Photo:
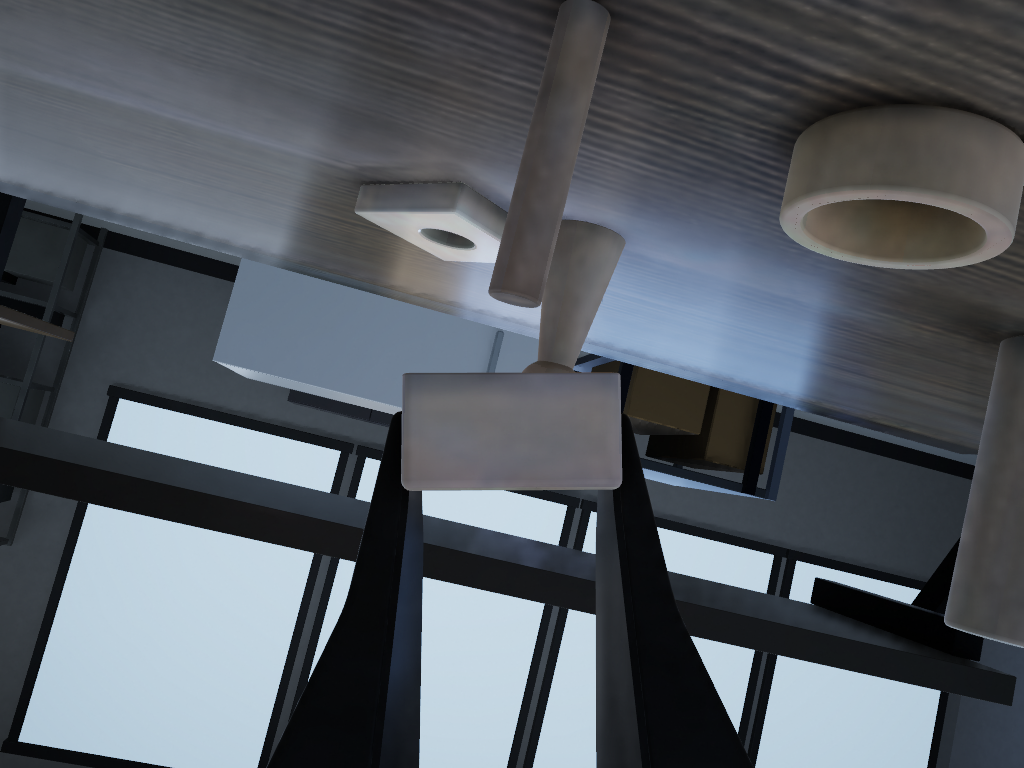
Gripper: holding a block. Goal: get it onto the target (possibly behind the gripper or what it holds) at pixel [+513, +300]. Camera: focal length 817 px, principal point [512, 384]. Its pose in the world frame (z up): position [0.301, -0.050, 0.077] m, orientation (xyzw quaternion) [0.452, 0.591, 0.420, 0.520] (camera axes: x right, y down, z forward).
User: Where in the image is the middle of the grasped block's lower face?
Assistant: [510, 382]
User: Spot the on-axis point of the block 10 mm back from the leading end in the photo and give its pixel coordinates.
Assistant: [510, 448]
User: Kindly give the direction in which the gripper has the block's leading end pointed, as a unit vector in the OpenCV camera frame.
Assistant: [-0.01, -1.00, 0.10]
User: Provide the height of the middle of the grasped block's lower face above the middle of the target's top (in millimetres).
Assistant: 13
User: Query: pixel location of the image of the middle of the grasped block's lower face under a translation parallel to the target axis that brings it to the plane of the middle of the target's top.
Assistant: [531, 298]
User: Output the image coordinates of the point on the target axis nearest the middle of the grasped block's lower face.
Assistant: [493, 381]
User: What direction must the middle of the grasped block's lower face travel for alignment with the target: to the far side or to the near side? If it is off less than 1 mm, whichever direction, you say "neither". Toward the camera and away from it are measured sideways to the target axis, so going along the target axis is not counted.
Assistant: far side
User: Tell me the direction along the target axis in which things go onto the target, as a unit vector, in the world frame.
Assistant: [0.00, 0.00, -1.00]
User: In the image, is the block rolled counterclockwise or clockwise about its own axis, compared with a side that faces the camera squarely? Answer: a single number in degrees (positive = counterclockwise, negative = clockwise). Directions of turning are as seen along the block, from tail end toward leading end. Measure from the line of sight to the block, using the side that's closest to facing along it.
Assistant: -1
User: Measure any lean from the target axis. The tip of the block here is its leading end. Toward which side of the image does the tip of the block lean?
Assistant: Left
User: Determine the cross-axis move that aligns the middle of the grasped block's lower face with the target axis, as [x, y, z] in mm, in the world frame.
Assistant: [4.6, -2.5, 0.0]
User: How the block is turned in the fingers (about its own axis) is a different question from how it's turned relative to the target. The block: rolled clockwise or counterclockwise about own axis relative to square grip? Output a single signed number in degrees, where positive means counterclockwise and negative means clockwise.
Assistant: -1
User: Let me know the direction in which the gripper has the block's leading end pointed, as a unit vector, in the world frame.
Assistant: [0.00, -0.24, -0.97]
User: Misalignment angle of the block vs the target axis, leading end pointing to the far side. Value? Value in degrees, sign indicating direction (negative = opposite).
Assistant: 0
